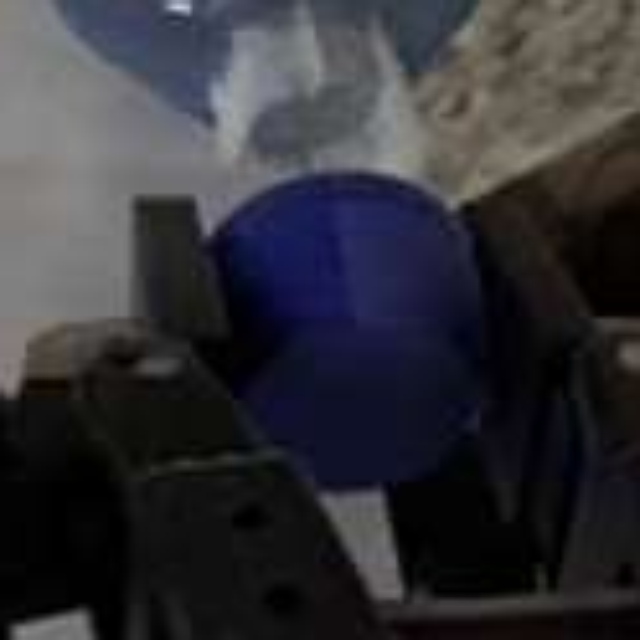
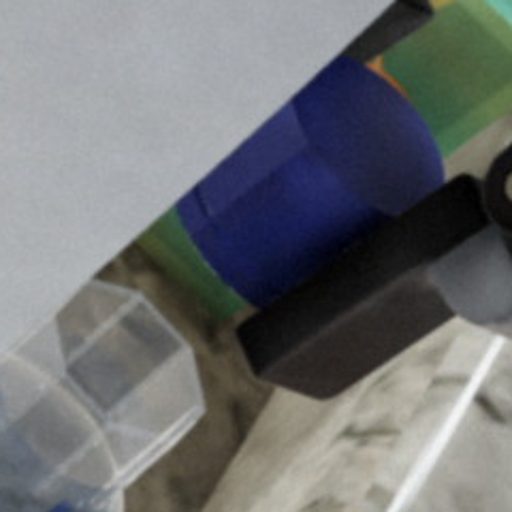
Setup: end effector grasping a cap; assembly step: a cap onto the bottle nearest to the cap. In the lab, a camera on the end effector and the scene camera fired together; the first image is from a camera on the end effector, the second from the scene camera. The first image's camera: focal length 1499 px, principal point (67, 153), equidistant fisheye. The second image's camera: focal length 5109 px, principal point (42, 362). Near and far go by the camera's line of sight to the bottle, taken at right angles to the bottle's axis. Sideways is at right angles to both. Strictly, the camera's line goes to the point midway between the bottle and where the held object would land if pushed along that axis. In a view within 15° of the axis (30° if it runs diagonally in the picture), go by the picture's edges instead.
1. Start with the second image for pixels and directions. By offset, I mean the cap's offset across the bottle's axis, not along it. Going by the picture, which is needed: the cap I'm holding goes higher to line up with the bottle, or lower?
lower

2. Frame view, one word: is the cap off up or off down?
up

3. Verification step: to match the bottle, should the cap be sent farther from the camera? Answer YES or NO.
NO

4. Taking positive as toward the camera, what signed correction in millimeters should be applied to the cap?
+5 mm

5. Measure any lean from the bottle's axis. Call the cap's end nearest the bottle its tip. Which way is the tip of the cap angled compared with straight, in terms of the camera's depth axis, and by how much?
Toward the camera, 2°

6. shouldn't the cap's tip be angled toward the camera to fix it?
no

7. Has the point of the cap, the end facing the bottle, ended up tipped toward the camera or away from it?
Toward the camera
